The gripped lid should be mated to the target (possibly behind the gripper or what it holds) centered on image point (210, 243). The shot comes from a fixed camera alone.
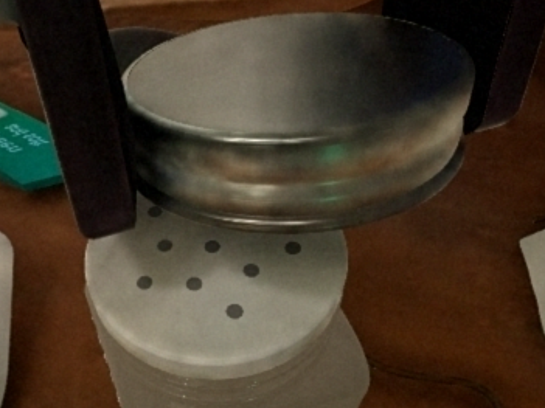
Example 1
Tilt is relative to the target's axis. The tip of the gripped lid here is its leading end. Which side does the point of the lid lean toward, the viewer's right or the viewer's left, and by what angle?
The viewer's right, 2.5°

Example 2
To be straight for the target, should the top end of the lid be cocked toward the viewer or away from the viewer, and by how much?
Toward the viewer, 14.3°

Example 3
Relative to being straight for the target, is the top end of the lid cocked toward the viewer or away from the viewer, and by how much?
Away from the viewer, 14.3°

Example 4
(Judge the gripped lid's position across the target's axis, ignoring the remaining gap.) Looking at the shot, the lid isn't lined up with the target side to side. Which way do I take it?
Left

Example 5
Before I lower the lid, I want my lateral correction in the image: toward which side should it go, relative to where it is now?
The left.

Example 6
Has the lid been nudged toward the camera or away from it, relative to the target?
Away from it

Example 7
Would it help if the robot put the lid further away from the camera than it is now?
No
